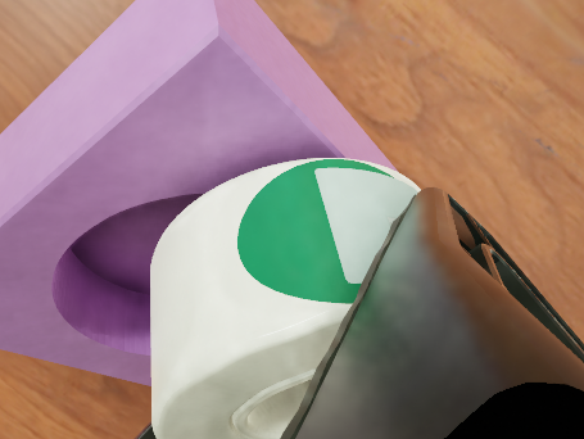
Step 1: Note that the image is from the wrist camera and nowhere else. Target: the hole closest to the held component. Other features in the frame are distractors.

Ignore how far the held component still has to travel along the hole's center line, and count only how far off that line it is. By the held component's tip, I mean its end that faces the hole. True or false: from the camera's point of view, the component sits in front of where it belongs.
True

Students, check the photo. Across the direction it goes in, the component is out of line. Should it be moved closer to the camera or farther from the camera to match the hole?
Farther

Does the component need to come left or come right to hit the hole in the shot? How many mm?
Left, 19.0 mm

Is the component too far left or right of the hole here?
right
